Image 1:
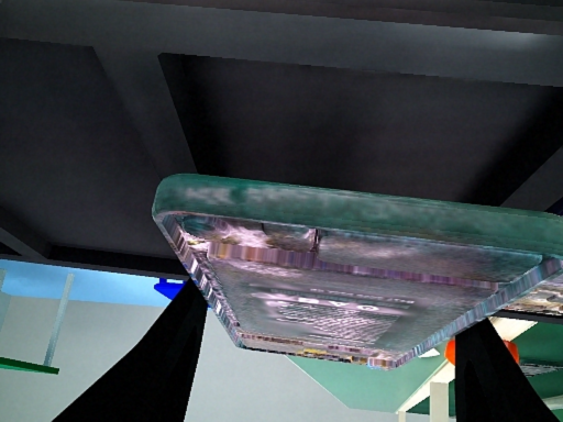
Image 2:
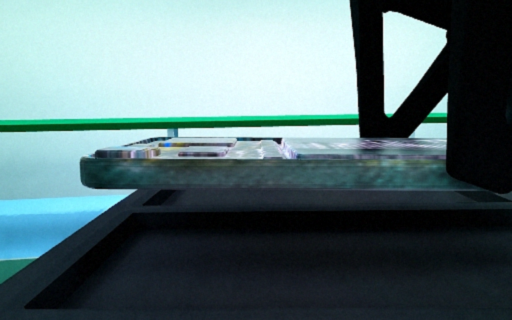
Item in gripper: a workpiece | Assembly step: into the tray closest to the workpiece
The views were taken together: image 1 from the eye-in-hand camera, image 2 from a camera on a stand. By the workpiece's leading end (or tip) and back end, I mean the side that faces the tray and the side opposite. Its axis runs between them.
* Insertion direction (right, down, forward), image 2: [0.01, 0.99, 0.15]
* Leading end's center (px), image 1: [330, 301]
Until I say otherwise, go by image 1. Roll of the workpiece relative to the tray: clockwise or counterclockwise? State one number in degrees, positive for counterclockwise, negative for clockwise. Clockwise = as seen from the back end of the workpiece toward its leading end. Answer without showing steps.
1.0
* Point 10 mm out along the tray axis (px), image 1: [333, 257]
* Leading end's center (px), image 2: [373, 168]
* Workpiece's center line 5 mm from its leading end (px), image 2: [374, 153]
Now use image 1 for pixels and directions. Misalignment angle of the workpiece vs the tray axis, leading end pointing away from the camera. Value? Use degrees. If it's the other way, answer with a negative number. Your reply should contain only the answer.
0.9
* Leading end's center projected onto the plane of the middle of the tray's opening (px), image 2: [371, 245]
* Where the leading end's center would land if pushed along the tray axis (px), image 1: [335, 223]
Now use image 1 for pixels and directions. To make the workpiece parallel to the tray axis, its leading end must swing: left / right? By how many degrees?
Left, 1.2°
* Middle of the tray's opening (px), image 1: [335, 229]
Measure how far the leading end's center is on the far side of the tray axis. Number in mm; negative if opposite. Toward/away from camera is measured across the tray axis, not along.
-5.7
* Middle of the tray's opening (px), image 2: [354, 246]
